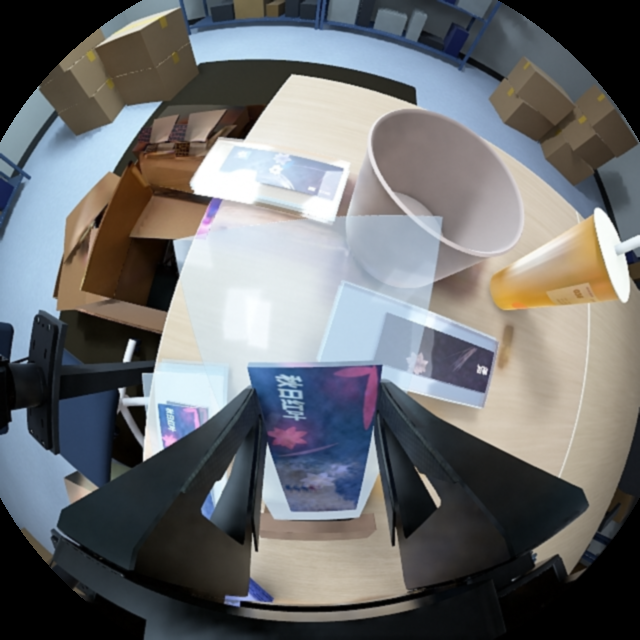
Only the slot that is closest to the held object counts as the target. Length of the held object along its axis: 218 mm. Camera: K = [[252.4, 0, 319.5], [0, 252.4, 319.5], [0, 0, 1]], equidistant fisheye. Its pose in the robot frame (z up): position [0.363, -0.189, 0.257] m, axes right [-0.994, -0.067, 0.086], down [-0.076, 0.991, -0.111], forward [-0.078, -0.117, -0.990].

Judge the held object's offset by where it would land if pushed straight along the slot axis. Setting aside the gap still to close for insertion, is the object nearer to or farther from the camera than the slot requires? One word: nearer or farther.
nearer
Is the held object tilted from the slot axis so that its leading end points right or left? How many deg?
right, 6.1°
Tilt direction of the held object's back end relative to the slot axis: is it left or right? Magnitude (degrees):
left, 6.1°
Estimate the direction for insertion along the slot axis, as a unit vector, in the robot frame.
[0.00, 0.83, -0.56]
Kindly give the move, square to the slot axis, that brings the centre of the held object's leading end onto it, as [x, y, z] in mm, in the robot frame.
[0.0, -3.2, -4.7]
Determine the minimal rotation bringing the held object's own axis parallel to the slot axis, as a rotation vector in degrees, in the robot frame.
[-1, -3, -5]
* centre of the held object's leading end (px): [316, 519]
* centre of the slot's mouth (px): [314, 519]
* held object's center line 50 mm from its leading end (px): [315, 498]
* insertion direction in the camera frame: [-0.10, 0.88, 0.46]
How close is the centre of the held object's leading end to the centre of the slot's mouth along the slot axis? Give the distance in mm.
Unclear at this size: probably 4 to 30 mm. A closer look would settle it.
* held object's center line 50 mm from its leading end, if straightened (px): [323, 499]
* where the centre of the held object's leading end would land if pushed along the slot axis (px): [314, 525]
